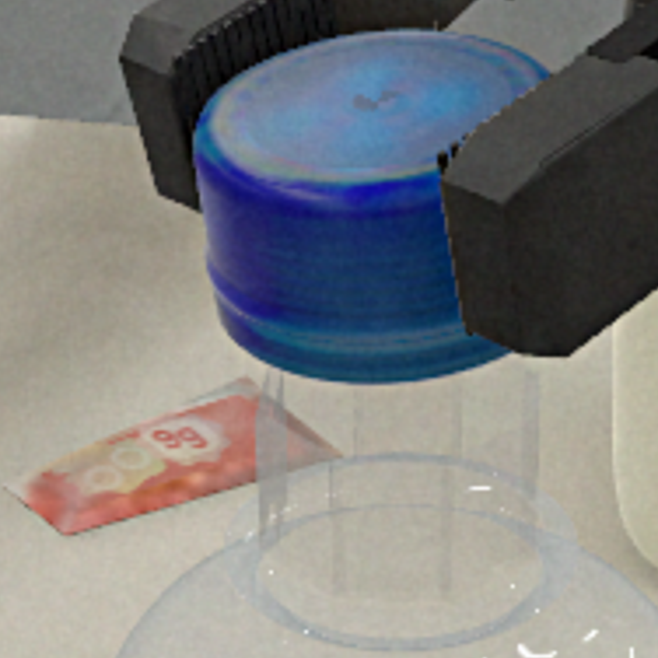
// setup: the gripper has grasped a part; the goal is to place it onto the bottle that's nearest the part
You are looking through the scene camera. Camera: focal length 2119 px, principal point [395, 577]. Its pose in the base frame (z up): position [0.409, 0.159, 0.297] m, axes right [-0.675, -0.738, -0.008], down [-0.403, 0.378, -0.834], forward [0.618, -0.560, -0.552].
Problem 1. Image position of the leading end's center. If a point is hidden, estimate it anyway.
[397, 286]
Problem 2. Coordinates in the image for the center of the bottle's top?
[399, 396]
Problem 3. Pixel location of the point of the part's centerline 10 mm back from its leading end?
[386, 182]
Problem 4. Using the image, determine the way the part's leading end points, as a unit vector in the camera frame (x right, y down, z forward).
[0.09, 0.78, 0.62]
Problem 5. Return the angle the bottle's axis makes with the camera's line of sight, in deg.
61
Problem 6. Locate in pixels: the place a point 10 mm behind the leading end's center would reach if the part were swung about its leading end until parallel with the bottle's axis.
[396, 177]
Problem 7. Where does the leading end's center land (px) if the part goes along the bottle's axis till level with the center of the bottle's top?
[398, 382]
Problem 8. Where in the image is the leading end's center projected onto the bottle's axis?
[398, 299]
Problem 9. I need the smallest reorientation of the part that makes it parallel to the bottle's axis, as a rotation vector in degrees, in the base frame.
[7, 0, 0]
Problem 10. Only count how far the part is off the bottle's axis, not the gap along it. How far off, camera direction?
2.7 mm too far from the camera.
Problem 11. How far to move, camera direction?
2.7 mm toward the camera.
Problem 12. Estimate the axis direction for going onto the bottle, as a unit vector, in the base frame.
[0.00, 0.00, -1.00]
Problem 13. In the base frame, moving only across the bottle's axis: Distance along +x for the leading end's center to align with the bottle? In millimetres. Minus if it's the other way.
-2.0
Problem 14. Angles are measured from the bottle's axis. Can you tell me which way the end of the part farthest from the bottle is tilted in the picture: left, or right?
Left
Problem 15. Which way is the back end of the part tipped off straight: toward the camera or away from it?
The back end is tipped toward the camera.
